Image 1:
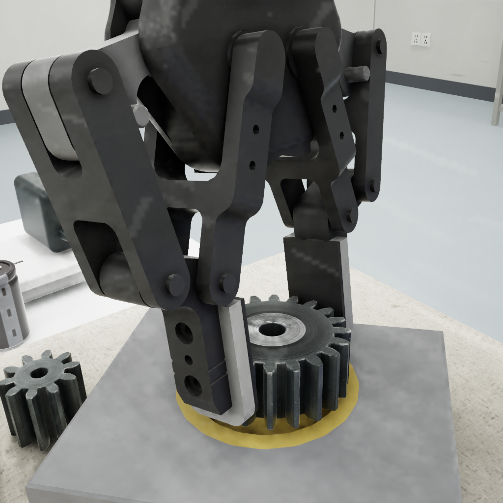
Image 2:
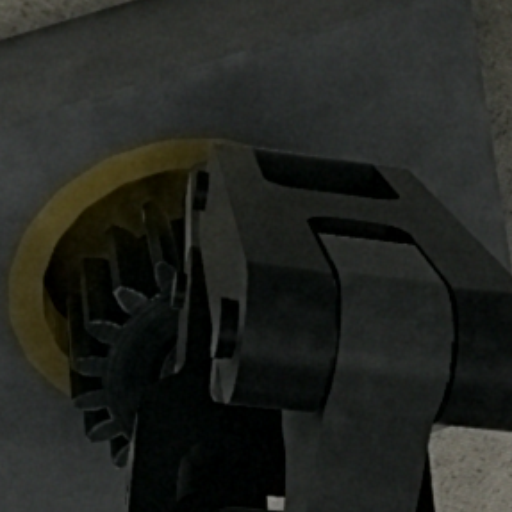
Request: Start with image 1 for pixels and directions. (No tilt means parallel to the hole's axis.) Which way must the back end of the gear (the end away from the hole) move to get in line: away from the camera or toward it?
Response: Toward it
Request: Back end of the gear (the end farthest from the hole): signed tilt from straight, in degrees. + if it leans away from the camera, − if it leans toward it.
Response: 3.8°
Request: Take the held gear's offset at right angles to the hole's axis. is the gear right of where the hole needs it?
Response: yes
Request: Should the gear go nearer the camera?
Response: No
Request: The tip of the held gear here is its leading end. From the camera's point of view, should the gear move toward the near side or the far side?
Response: Toward the far side.
